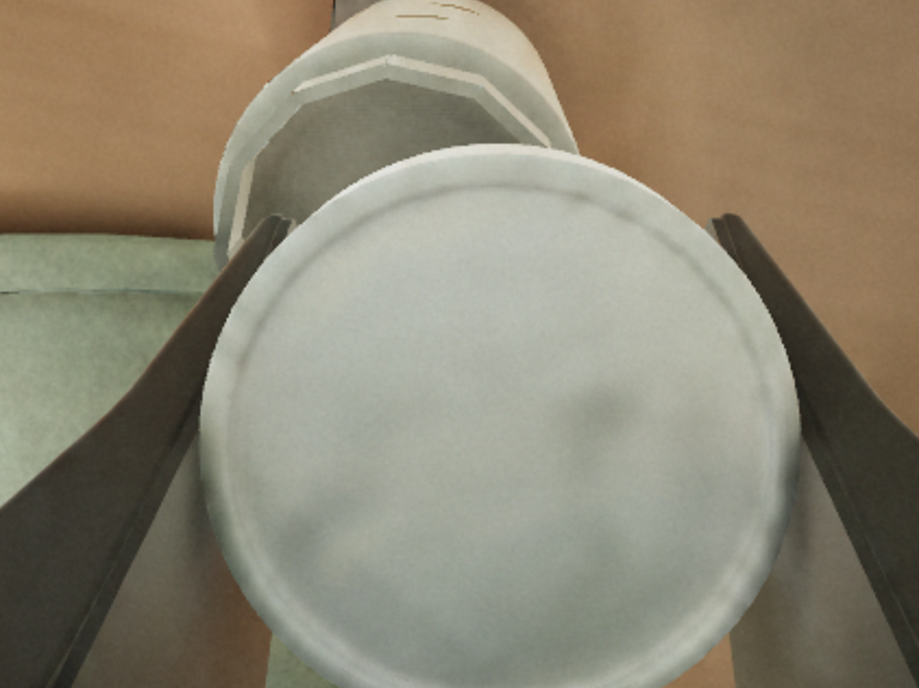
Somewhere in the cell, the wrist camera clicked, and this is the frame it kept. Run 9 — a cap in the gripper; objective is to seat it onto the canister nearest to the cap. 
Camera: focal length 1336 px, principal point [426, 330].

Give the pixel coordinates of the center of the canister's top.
[394, 248]
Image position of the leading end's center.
[495, 413]
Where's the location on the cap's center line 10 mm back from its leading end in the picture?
[496, 449]
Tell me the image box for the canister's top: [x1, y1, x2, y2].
[215, 67, 574, 415]
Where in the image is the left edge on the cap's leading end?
[230, 380]
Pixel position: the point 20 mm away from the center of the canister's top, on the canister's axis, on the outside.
[378, 305]
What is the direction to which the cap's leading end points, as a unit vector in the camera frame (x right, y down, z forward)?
[0.05, -0.19, 0.98]
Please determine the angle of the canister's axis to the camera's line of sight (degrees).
14 degrees
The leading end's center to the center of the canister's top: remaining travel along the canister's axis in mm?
Hard to tell from nearly end-on: about 21 to 35 mm. A side view would help.
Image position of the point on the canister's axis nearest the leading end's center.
[367, 343]
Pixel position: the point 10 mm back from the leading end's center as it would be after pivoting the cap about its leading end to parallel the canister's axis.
[496, 464]
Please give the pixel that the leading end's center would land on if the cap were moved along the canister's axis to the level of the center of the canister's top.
[494, 303]
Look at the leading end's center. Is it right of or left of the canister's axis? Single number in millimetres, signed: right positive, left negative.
10.4
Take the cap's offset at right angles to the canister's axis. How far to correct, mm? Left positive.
10.4 mm
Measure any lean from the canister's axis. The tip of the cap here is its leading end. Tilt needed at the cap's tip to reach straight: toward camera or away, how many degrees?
Toward, 6°
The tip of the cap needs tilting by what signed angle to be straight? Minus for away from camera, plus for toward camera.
+6°
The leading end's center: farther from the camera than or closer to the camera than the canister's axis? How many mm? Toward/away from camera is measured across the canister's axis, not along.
Farther, 4.4 mm
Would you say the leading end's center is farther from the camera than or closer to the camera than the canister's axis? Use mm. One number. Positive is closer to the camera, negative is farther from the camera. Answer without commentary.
-4.4
